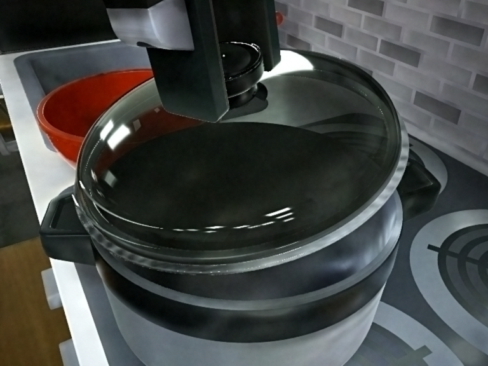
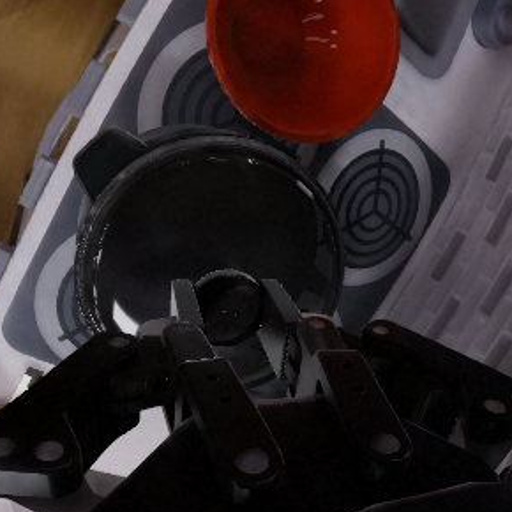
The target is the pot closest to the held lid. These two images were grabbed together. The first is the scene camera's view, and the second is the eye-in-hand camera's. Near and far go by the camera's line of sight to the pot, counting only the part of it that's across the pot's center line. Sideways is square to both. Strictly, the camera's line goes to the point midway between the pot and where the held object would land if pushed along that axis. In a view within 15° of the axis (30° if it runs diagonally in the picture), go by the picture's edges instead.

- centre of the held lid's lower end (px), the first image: [236, 147]
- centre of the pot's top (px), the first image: [240, 189]
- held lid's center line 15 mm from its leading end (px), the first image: [229, 113]
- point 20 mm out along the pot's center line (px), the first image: [240, 144]
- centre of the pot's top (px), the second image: [203, 260]
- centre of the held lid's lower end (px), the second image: [214, 276]
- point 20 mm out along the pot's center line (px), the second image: [217, 279]
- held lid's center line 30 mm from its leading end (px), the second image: [225, 306]
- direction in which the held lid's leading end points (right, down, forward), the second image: [0.00, -0.26, 0.97]
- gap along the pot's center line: 18.9 mm
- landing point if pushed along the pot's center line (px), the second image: [201, 258]
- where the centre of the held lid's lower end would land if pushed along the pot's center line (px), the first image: [236, 189]
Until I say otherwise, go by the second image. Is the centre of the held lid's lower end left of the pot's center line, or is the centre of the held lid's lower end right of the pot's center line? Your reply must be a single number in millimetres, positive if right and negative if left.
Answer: -0.2
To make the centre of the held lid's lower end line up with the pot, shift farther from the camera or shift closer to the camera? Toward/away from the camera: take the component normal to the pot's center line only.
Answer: farther
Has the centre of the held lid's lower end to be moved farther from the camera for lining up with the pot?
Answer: yes
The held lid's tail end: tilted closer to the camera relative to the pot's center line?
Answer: yes
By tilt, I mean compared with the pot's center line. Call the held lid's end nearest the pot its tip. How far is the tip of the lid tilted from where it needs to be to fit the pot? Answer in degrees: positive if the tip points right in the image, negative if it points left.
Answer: +6°
